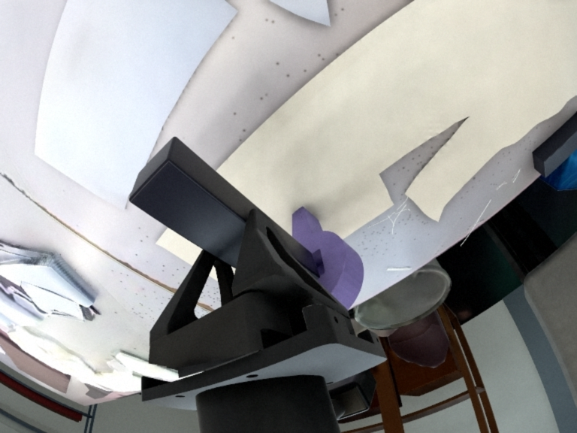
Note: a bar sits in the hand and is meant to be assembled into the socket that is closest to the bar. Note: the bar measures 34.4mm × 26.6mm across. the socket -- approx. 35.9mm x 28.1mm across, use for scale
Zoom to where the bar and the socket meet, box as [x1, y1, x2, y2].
[140, 160, 330, 350]
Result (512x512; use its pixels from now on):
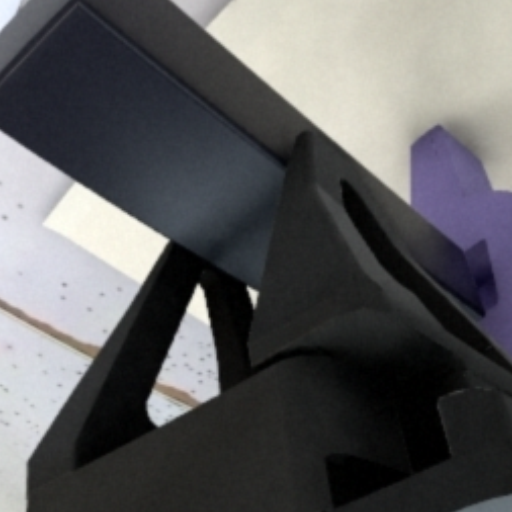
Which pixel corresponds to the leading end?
x=429, y=309
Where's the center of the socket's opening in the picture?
x=448, y=297
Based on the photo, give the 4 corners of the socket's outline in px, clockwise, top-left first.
x=404, y=292, x=485, y=237, x=499, y=302, x=410, y=357
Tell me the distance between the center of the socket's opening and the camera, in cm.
23.4 cm
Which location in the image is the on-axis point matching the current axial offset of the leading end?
x=435, y=288
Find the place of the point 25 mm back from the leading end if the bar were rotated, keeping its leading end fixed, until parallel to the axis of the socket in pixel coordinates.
x=372, y=271
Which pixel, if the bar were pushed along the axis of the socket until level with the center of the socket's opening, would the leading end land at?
x=443, y=318
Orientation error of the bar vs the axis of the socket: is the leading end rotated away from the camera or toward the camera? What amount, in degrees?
away, 13°
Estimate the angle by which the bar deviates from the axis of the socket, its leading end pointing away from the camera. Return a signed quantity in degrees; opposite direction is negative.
13
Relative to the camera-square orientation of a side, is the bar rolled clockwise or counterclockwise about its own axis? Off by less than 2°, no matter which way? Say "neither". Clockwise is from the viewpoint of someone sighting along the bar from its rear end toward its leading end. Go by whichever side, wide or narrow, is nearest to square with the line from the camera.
clockwise
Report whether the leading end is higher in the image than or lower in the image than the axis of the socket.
lower
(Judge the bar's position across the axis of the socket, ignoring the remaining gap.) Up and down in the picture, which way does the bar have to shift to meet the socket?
Up
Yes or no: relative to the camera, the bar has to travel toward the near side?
No
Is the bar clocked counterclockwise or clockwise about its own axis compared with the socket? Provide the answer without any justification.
counterclockwise
